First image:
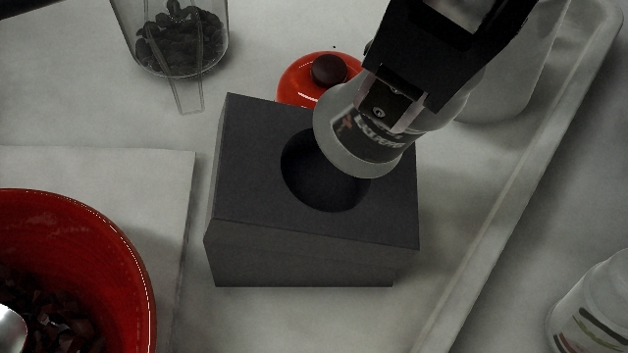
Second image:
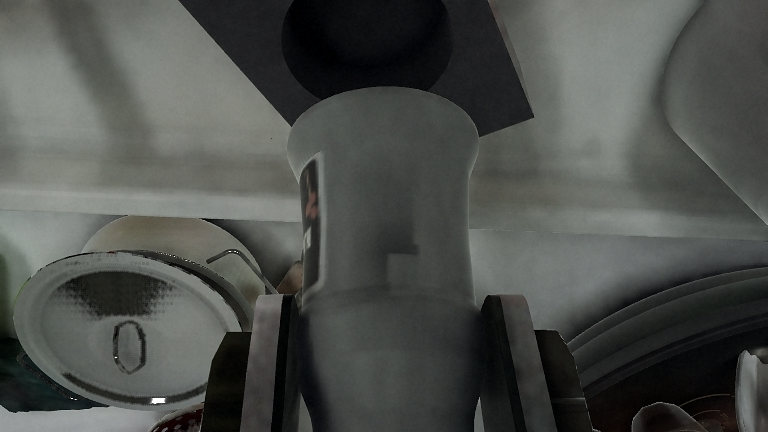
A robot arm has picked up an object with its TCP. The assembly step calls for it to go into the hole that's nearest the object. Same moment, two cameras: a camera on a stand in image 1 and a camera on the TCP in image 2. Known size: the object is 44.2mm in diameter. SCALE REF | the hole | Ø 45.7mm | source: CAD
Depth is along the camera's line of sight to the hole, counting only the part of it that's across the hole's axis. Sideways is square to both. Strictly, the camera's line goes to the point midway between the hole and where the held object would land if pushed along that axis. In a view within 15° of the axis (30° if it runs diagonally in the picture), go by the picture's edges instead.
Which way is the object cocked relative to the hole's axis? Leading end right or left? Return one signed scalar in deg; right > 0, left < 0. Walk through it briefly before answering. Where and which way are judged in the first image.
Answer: Leading end at (357,131)
10 mm back along its center line: (369,122)
If it were straight, that would be at (366,119)
The difference has a component of 4.0 px right
At about 2.37 px/mm, that's 4.0 / 2.37 = 1.7 mm
Its back end leans asin(1.7 / 10) = 10° that way, so its leading end points left
Answer: -10
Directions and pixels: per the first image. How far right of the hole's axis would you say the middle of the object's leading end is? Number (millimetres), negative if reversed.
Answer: 2.2
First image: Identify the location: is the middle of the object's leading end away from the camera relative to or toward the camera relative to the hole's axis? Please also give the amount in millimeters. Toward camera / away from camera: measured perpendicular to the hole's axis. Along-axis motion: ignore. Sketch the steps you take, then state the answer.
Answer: The first image: leading end at (357,131), hole at (326,168)
The second image: leading end at (382,146), hole at (368,47)
Let g be the gap along the axis, d the offset away from the first image's camera, and s the offset to the right in the first image
s ≈ 2.2 mm
In the first image it looks 21.0 mm out along the axis: 0.54 g + 0.84 d - 0.01 s = 21.0
In the second image it looks 2.8 mm across the axis (right is positive): 1.0 d - 0.03 s = 2.8
Solving: g = 34.5 mm, d = 2.9 mm
Answer: Away, 2.9 mm
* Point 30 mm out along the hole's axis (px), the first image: (347,137)
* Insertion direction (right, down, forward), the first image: [-0.28, 0.44, 0.85]
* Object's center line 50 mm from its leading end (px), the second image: (390,361)
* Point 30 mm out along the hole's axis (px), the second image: (370,126)
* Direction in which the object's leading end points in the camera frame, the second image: [-0.03, -0.89, 0.46]
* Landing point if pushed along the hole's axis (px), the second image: (378,53)
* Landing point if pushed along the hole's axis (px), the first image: (333,167)
